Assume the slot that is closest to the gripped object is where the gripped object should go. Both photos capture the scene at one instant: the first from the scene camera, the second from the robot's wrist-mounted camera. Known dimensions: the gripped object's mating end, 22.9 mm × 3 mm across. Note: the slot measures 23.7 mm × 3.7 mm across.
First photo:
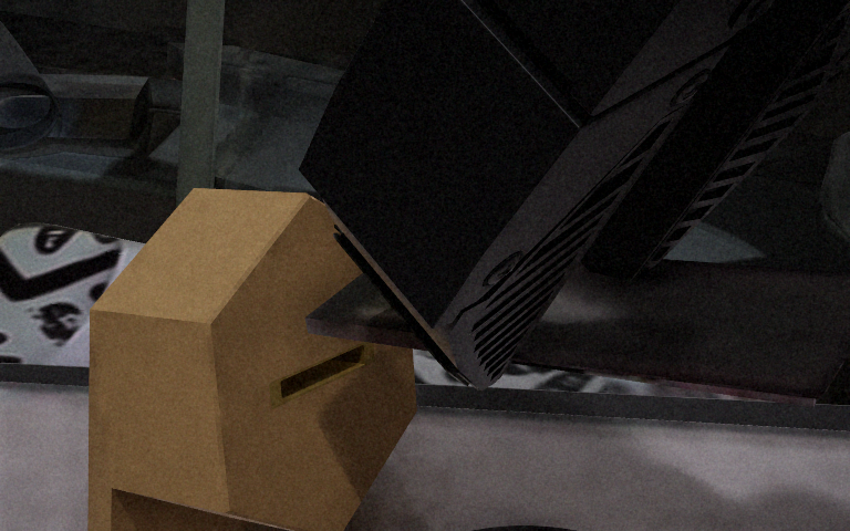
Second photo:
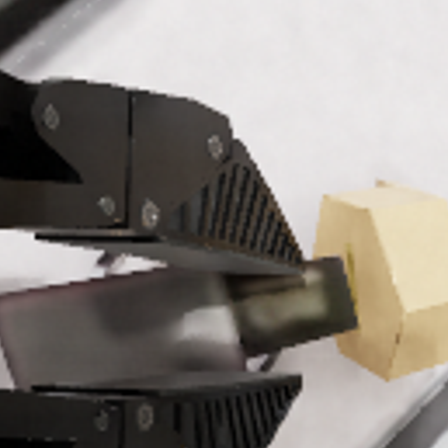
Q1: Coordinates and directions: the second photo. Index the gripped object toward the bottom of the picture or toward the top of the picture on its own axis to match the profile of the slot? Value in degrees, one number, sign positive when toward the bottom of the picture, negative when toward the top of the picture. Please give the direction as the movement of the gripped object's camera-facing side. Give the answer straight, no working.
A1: 11
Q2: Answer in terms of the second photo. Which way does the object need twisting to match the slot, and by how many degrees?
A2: Clockwise, 11°
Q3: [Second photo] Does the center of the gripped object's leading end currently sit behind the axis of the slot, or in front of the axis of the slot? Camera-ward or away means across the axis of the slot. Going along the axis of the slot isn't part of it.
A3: In front
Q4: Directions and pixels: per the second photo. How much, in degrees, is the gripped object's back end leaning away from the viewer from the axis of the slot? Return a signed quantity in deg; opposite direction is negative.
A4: 0
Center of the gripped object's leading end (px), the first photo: (340, 296)
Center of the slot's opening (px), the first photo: (324, 372)
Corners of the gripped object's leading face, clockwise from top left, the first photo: (298, 317), (375, 262), (378, 277), (302, 332)
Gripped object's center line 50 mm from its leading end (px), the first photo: (611, 319)
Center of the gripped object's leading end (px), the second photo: (350, 291)
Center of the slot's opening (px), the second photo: (352, 288)
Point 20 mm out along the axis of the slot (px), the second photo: (293, 301)
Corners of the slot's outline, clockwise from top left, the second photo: (346, 250), (352, 253), (359, 324), (353, 321)
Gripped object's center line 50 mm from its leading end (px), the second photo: (173, 331)
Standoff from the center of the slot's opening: 8.3 mm
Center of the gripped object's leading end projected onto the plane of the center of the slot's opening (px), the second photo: (375, 285)
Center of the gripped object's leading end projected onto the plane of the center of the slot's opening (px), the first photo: (301, 292)
